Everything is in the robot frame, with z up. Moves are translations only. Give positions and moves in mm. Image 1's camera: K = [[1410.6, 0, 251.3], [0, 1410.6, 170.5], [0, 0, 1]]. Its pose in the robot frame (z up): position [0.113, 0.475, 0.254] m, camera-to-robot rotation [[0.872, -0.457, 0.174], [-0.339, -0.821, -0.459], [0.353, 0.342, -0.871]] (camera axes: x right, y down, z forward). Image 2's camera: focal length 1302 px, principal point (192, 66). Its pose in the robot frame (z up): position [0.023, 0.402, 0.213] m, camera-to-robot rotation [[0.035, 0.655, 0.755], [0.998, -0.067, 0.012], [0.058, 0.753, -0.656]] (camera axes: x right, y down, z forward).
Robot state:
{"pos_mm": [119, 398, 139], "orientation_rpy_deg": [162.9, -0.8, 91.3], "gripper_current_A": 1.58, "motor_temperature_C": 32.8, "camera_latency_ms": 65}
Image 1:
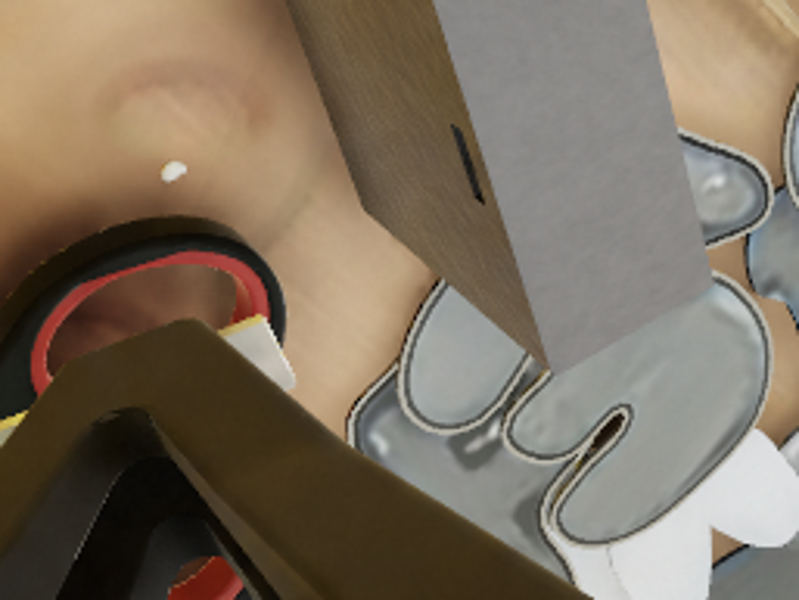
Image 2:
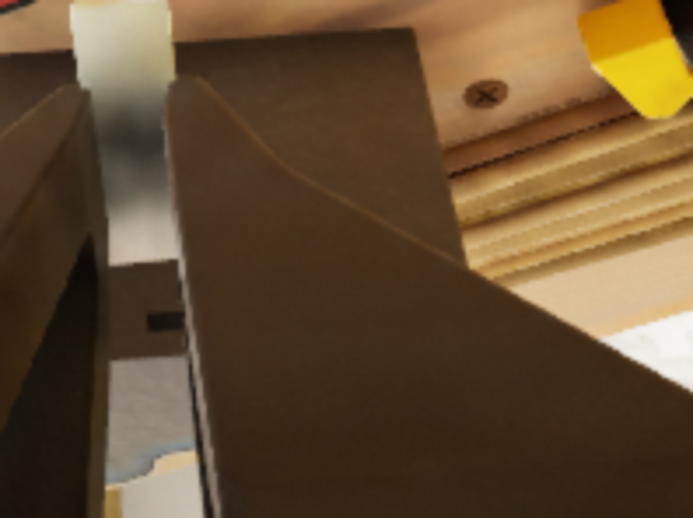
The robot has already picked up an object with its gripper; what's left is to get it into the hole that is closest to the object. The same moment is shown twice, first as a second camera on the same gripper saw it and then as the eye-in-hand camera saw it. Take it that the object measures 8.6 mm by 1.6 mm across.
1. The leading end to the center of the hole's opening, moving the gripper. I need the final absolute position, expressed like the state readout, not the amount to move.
[146, 401, 131]
